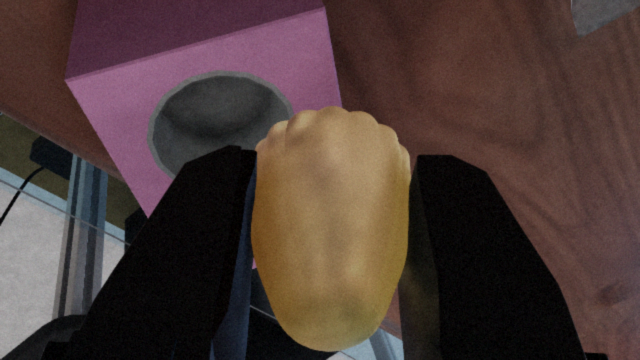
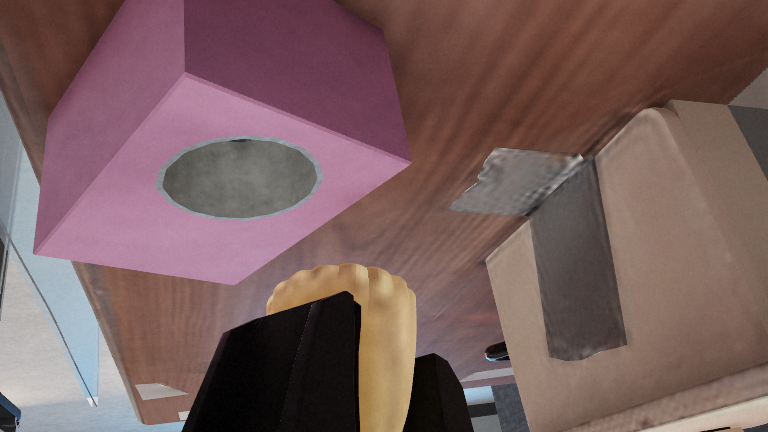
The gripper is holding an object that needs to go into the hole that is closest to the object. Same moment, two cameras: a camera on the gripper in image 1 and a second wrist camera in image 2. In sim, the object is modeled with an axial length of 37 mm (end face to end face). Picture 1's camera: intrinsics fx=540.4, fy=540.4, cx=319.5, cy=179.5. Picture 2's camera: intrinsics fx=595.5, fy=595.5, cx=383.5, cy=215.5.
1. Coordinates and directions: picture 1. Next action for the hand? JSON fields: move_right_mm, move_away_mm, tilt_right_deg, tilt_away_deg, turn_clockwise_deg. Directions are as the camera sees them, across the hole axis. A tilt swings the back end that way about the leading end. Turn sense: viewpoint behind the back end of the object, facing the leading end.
{"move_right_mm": -19.4, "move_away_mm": 5.6, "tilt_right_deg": 14, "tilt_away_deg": 6, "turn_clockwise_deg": 0}
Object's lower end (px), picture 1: (328, 172)
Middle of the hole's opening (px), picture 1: (223, 135)
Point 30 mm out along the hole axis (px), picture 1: (240, 228)
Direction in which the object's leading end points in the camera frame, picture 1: [0.01, -0.63, 0.77]
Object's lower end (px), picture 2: (342, 303)
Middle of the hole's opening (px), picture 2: (242, 182)
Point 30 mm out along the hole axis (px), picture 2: (250, 313)
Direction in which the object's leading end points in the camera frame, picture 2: [-0.06, -0.75, 0.66]
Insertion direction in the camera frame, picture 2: [-0.16, -0.88, 0.45]
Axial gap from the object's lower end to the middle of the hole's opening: 27.4 mm
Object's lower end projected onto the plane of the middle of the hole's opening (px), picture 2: (327, 193)
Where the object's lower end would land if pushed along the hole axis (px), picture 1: (298, 95)
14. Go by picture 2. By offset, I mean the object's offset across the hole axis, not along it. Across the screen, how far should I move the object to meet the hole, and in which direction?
18.6 mm to the left
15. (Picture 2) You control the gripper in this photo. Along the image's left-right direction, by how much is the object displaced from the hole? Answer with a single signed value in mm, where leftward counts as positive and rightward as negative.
-18.6 mm
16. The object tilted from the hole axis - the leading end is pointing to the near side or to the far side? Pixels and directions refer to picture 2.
Far side
